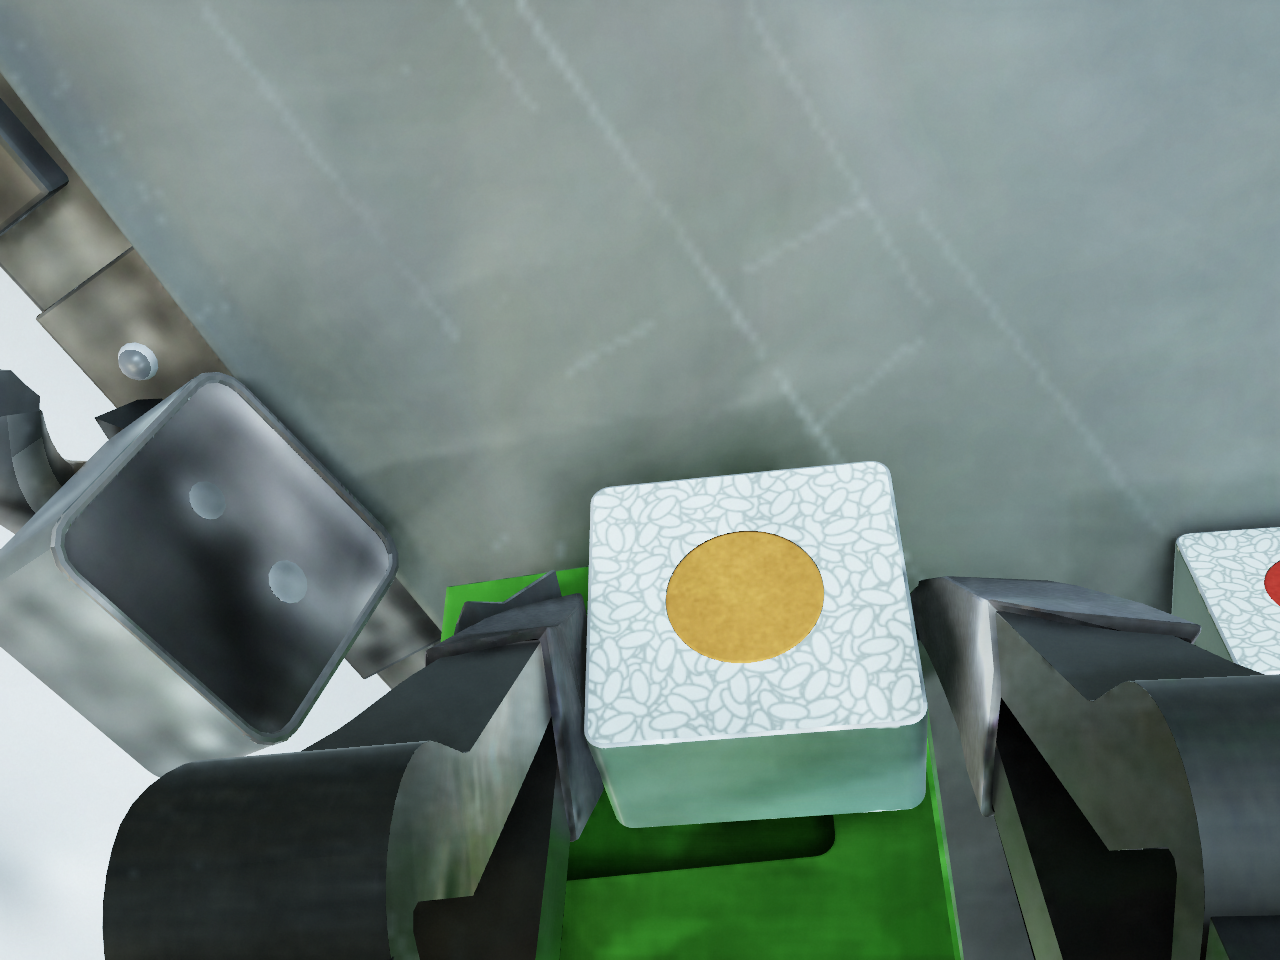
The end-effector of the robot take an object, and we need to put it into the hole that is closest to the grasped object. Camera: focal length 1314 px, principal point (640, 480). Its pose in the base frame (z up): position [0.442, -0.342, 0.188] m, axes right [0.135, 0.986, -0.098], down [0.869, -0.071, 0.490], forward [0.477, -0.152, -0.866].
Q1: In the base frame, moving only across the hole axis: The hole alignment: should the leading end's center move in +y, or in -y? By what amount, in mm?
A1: -y, 12 mm

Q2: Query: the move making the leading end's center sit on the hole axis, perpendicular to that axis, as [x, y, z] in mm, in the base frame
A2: [2.1, -11.7, 2.5]

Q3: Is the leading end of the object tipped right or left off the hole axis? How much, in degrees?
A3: Left, 5°

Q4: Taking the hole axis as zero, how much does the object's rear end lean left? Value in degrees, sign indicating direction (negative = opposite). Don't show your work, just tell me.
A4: -5

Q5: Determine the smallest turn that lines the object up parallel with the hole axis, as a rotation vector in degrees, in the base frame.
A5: [2, 1, 5]

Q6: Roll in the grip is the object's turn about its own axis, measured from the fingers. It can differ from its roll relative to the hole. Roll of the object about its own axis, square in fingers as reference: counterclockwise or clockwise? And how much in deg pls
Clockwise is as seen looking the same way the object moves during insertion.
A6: 0°

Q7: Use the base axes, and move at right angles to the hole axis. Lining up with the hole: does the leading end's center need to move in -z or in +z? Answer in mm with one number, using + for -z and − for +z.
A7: -3

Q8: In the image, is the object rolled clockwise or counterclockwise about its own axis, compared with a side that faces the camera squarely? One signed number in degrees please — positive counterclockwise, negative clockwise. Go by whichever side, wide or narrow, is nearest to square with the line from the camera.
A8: -5
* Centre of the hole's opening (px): (677, 731)
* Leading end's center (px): (760, 686)
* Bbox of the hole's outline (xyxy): [531, 591, 837, 884]
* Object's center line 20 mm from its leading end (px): (746, 599)
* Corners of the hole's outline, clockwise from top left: (545, 628), (811, 591), (837, 854), (531, 884)
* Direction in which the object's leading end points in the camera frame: [0.15, 0.63, 0.76]
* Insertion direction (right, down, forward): [0.24, 0.61, 0.76]
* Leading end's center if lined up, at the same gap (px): (670, 715)
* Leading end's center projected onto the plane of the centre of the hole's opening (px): (765, 702)
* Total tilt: 5°
